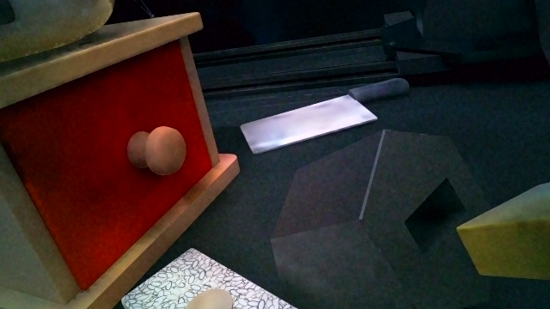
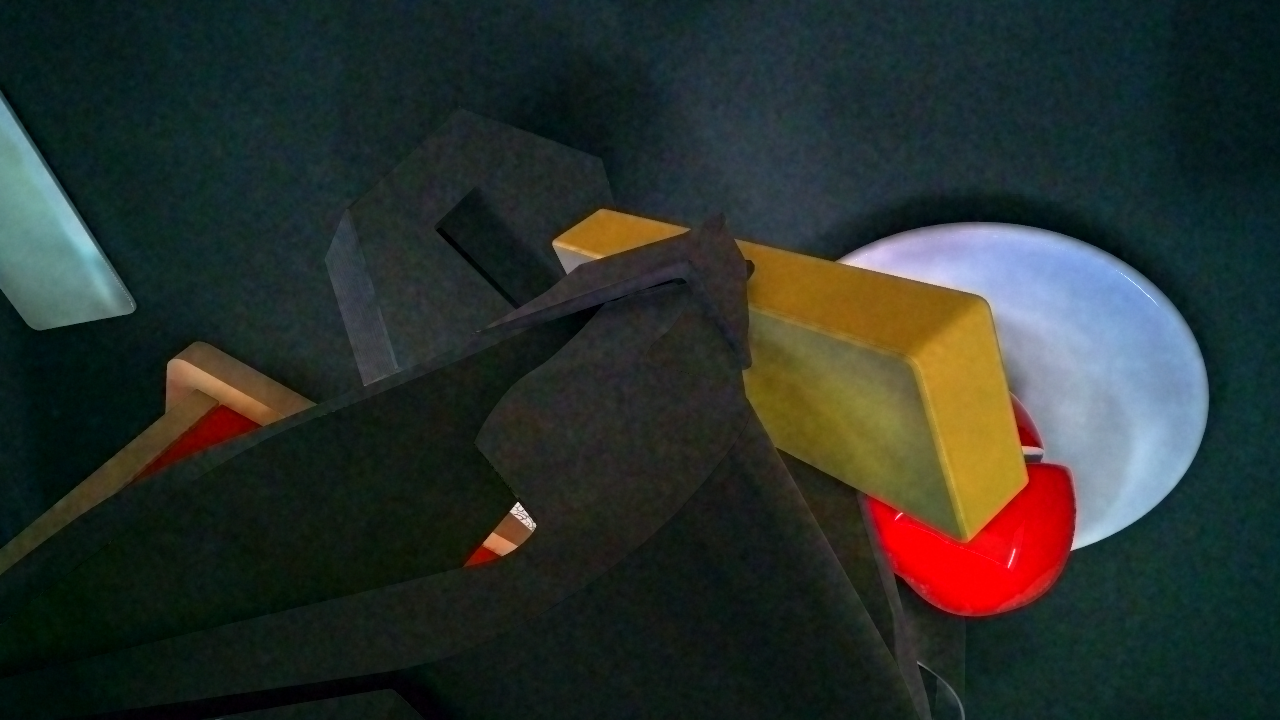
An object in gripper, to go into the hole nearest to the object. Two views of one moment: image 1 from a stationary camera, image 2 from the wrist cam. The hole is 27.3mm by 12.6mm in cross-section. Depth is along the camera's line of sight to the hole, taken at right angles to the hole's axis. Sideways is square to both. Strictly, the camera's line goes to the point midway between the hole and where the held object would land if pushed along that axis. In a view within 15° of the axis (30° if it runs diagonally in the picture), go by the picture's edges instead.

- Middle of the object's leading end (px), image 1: (509, 227)
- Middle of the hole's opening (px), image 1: (437, 216)
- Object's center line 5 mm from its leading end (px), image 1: (526, 226)
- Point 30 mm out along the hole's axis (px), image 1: (542, 196)
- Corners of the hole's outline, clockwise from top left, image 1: (446, 177), (466, 210), (426, 260), (403, 222)
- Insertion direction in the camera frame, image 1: [-0.50, 0.29, 0.82]
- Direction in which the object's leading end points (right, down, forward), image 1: [-0.15, 0.25, 0.96]
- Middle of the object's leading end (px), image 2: (605, 286)
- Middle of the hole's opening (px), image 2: (505, 256)
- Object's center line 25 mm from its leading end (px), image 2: (687, 317)
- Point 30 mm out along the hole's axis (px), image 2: (555, 220)
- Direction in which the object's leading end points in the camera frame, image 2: [-0.52, -0.26, 0.81]
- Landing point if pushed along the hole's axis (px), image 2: (554, 309)
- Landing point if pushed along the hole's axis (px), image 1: (413, 240)
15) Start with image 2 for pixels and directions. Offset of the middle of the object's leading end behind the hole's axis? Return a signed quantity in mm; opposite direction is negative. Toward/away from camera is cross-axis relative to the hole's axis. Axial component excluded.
+3.3
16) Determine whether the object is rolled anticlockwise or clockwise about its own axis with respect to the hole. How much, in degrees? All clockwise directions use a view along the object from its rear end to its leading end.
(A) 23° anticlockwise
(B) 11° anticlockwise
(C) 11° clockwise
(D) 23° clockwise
C
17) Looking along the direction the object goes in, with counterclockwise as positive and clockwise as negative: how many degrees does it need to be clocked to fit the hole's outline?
11°
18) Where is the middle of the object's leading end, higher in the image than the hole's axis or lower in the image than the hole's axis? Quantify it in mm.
13.7 mm lower
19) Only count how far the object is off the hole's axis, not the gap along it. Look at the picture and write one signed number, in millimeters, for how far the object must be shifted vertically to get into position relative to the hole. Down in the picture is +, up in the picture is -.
-13.7 mm
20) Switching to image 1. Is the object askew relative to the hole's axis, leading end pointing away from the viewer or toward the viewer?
Away
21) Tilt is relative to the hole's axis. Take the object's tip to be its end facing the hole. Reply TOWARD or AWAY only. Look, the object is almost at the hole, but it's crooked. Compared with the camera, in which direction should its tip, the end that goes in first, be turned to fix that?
TOWARD
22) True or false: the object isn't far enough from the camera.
True
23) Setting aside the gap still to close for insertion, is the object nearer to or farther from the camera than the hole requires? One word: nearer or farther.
nearer
